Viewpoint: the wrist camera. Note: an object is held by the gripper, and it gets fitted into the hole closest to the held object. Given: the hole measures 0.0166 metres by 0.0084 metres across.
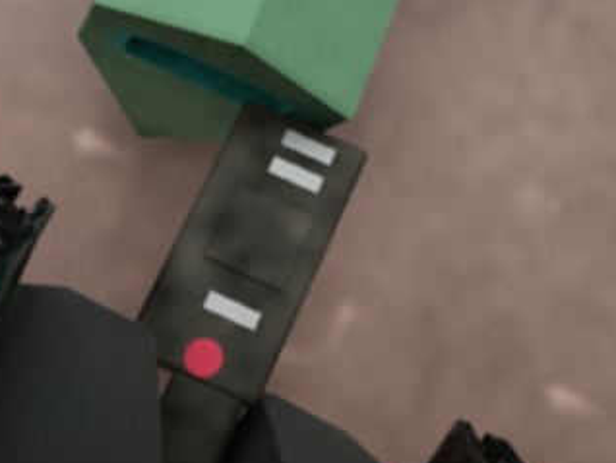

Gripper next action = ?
Tilt the object's back end 3.9 deg right and 6.0 deg to the far side, pivoting on its leading end. Turn it 14.3 deg clockwise, as seen from its back end. Move the object 10.7 mm left and 1.9 mm to the near side. Then slide it straight in.
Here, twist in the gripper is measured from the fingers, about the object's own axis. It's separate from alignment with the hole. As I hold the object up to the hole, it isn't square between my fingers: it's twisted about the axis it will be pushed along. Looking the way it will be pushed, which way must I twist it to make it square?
Clockwise
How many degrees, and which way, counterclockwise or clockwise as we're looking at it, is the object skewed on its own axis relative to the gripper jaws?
15.3 degrees counterclockwise
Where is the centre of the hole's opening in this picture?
[208, 77]
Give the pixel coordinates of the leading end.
[306, 130]
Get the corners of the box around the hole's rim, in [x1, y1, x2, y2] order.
[123, 36, 291, 118]
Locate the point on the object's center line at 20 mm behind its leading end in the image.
[217, 318]
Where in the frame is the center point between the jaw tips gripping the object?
[186, 406]
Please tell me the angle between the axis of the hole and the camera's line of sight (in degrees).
75.7
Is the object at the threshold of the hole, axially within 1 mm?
yes
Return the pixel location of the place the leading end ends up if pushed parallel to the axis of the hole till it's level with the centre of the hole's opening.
[309, 123]
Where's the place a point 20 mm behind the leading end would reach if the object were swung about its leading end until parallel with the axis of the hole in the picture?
[229, 326]
